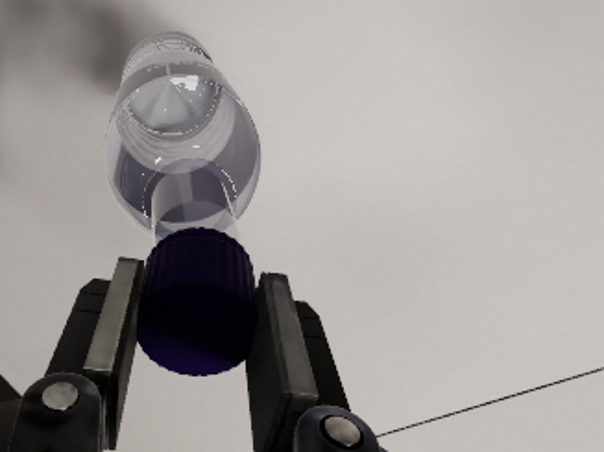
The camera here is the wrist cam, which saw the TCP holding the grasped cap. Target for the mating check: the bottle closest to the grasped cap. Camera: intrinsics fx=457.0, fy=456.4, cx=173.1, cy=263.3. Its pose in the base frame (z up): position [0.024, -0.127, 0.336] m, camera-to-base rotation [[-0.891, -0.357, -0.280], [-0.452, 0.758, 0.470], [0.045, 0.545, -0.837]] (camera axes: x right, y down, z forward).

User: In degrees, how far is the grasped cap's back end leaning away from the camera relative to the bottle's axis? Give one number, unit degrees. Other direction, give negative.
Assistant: -2
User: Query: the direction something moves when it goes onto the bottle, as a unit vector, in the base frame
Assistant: [0.00, 0.00, -1.00]
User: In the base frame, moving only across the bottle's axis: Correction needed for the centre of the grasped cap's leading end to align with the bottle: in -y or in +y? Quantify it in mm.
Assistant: 5 mm -y
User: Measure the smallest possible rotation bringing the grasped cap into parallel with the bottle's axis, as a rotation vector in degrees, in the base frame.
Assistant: [2, -6, 0]
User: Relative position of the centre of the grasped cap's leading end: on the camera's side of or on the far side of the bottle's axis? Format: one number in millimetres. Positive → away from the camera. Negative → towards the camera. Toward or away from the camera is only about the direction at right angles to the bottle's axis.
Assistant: 6
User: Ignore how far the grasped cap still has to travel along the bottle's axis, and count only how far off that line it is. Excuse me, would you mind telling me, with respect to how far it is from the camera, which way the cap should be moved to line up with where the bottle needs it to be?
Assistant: Nearer the camera
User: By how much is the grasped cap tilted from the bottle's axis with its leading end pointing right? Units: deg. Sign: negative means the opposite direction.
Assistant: 6
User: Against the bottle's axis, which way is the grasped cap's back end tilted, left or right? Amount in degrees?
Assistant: 6° left
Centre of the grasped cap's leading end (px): (198, 273)
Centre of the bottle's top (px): (190, 204)
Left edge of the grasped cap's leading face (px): (145, 278)
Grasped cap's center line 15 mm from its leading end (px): (197, 306)
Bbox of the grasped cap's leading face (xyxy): [145, 225, 253, 315]
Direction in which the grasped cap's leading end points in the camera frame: [0.07, -0.54, 0.84]
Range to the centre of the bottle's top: 15.0 cm
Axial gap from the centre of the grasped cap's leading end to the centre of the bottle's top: 31 mm
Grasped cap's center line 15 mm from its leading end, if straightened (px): (204, 307)
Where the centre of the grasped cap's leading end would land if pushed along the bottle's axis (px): (190, 221)
